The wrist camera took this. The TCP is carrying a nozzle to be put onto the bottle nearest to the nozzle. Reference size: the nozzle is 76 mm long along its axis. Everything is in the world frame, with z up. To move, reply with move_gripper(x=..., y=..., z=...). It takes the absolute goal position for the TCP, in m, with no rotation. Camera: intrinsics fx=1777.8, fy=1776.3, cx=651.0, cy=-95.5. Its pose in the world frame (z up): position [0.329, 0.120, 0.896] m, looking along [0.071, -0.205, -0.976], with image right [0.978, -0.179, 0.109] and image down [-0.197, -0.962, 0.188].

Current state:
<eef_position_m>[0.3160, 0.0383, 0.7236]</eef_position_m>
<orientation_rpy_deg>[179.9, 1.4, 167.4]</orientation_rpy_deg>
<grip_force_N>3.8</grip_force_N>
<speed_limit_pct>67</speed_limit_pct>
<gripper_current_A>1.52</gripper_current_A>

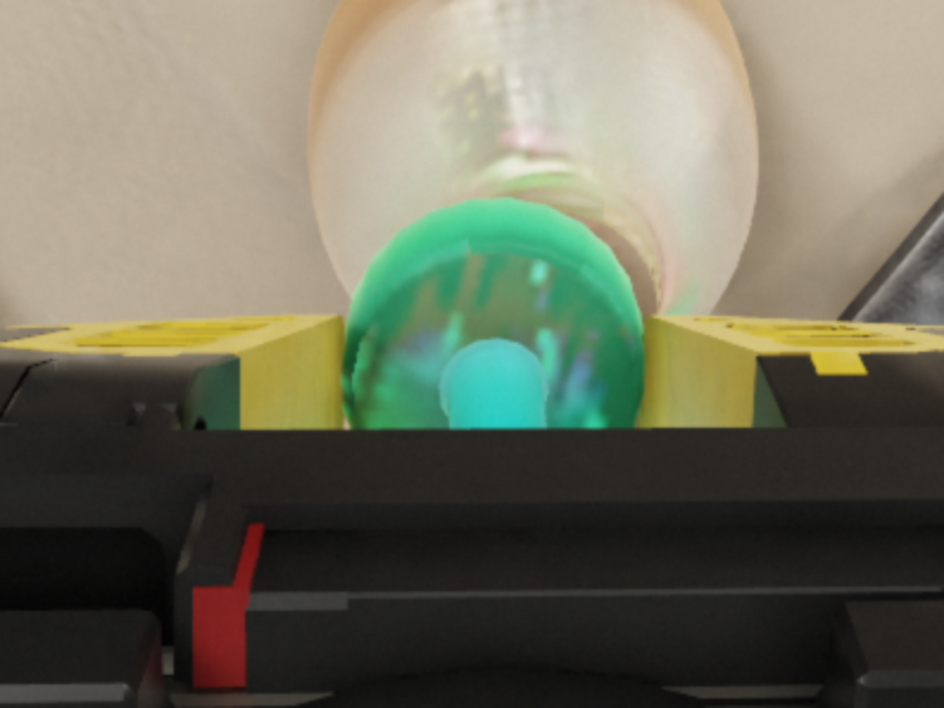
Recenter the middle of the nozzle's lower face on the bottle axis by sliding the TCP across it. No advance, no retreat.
move_gripper(x=0.3224, y=0.0347, z=0.7236)
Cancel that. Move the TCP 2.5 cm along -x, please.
move_gripper(x=0.2910, y=0.0383, z=0.7236)
